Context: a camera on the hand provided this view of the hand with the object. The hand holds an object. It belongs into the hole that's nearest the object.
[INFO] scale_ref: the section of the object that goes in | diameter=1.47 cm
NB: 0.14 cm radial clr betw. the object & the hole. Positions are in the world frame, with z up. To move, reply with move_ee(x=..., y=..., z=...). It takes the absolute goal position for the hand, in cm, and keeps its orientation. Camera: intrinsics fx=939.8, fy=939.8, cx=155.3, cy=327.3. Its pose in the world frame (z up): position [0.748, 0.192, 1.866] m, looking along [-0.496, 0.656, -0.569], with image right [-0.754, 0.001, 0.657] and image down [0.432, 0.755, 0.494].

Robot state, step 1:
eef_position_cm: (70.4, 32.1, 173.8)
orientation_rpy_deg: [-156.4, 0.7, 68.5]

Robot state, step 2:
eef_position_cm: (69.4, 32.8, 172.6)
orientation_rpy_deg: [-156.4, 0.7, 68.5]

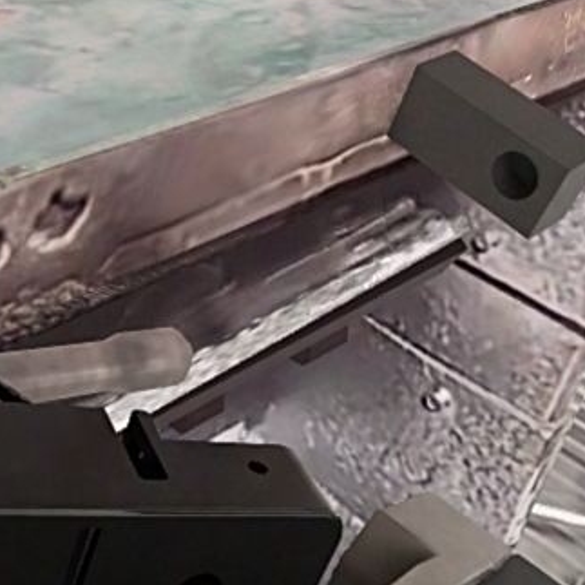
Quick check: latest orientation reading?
[-156.4, 0.7, 68.5]
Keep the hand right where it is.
move_ee(x=69.4, y=32.8, z=172.6)
